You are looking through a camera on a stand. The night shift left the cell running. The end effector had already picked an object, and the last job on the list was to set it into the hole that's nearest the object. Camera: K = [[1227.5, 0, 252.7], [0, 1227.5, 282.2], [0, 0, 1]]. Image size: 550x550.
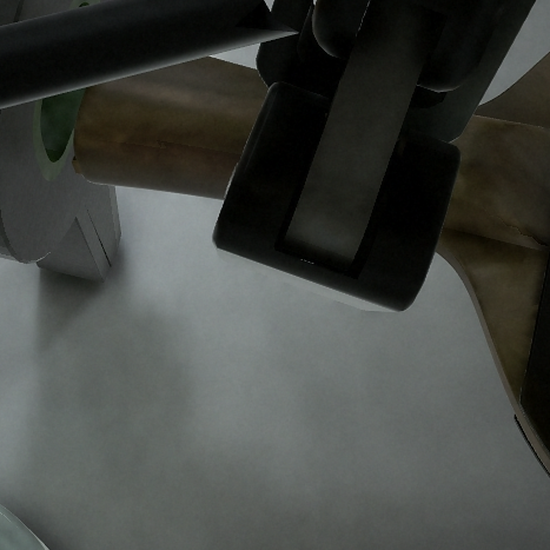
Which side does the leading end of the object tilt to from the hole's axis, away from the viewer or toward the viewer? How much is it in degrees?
Away, 2 deg

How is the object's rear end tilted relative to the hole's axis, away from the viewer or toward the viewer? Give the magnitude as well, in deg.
Toward, 2 deg

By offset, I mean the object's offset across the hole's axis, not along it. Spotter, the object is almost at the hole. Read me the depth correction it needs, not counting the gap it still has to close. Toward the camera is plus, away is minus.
-4 mm

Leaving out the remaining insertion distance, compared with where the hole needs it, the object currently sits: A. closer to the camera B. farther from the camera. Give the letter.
A

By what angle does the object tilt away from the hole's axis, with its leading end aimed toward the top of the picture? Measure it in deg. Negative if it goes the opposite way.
-1
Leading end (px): [98, 104]
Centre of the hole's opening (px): [70, 82]
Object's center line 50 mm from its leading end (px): [318, 150]
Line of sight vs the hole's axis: 73 deg
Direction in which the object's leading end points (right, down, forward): [-0.96, -0.22, 0.16]
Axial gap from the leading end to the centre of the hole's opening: 9 mm
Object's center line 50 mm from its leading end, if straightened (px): [319, 152]
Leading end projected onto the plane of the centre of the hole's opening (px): [61, 96]
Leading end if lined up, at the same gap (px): [106, 90]
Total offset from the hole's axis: 5 mm
